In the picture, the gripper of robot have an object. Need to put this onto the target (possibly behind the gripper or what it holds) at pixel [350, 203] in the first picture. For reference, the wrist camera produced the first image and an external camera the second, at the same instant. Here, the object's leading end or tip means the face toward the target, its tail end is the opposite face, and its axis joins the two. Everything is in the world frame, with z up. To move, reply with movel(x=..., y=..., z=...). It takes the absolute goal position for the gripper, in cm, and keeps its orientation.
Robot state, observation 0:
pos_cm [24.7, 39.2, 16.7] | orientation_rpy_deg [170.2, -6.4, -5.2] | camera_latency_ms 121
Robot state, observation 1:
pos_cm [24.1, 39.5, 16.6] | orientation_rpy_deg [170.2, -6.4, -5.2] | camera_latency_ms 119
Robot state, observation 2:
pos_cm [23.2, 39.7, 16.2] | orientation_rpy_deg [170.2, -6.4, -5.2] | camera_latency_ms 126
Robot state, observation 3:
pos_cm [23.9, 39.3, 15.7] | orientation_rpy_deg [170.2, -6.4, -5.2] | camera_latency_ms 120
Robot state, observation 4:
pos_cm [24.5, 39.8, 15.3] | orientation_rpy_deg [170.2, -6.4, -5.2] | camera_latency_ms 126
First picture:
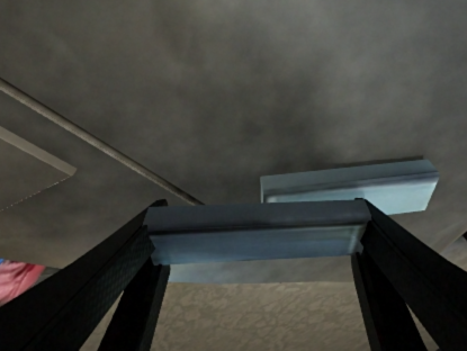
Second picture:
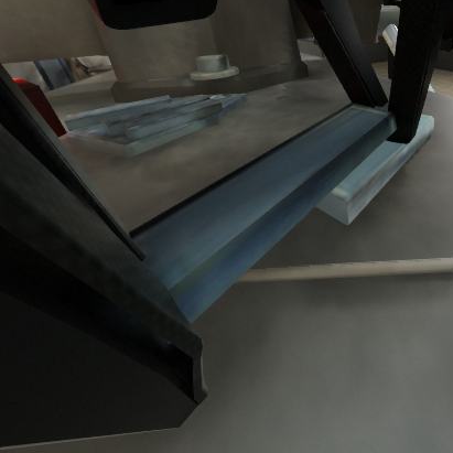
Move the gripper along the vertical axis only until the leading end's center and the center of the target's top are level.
movel(x=24.5, y=39.8, z=14.9)
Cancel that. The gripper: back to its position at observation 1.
movel(x=24.1, y=39.5, z=16.6)
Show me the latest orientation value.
[170.2, -6.4, -5.2]
